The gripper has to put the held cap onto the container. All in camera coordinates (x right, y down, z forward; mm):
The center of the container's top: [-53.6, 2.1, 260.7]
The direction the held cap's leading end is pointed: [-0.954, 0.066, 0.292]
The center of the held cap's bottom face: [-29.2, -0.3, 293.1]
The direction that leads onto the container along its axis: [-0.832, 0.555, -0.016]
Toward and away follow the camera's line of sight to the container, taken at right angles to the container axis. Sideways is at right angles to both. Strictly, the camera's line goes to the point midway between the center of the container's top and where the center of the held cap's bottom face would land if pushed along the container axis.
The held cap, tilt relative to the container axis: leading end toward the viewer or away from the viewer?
away

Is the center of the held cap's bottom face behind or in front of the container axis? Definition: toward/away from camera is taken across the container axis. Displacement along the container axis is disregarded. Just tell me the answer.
behind

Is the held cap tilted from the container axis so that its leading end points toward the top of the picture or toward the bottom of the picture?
up

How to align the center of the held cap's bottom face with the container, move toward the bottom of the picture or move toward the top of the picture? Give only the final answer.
up
